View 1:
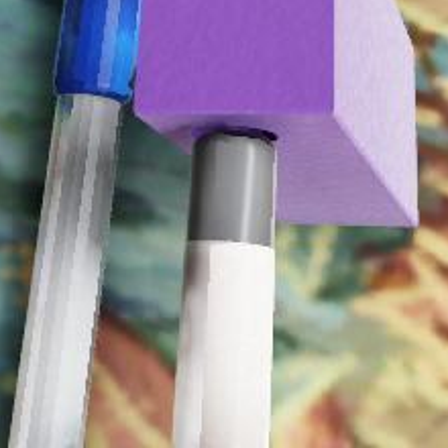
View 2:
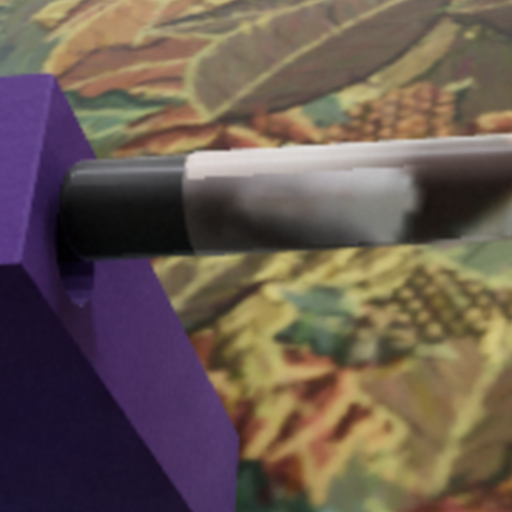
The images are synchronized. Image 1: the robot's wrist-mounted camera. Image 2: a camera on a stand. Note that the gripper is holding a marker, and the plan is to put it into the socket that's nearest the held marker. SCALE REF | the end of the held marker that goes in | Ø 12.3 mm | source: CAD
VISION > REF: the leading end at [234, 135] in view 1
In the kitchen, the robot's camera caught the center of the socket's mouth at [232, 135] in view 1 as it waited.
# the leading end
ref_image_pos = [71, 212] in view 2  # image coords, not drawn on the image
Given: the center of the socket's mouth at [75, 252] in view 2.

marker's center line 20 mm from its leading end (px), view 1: [227, 285]
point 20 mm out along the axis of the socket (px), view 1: [227, 279]
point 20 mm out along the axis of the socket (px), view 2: [236, 239]
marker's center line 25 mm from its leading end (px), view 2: [279, 200]
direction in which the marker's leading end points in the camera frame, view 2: [-1.00, 0.05, 0.03]
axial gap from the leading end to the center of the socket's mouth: 1.3 mm
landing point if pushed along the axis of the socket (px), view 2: [61, 213]
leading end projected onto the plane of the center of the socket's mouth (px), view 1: [235, 126]

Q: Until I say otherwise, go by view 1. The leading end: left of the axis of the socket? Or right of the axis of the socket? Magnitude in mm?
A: right, 0.3 mm

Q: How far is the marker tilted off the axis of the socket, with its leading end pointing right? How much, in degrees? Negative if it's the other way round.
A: 1

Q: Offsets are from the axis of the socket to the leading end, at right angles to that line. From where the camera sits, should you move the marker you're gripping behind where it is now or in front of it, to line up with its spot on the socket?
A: Behind

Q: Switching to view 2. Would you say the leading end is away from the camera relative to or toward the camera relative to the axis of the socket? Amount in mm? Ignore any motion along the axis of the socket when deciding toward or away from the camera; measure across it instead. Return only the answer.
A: toward, 3.4 mm

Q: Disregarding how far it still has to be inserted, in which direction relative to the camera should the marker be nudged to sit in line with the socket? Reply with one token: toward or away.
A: away

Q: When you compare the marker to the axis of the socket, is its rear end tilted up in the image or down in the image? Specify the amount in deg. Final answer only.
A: down, 1°
